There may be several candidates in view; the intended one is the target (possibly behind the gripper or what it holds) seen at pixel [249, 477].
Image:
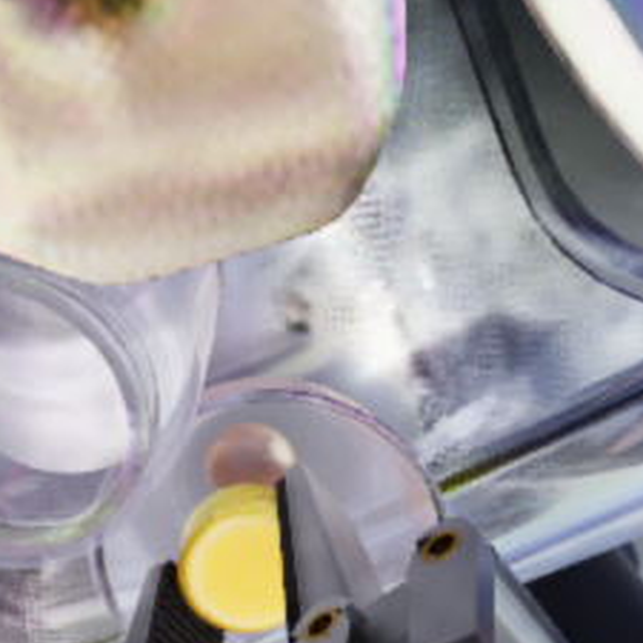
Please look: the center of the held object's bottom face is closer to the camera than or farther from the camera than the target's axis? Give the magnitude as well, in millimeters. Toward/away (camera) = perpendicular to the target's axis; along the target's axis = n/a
Farther, 3.7 mm

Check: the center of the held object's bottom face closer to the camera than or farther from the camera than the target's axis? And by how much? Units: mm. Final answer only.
Farther, 3.7 mm

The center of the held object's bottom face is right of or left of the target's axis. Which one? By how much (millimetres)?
Right, 0.8 mm

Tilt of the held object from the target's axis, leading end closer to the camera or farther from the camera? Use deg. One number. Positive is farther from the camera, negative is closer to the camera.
1
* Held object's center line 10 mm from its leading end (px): (248, 565)
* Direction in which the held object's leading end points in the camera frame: [-0.03, -0.42, 0.91]
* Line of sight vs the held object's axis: 29 degrees
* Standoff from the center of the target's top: 29.1 mm
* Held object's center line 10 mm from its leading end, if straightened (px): (245, 566)
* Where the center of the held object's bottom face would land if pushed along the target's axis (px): (251, 490)
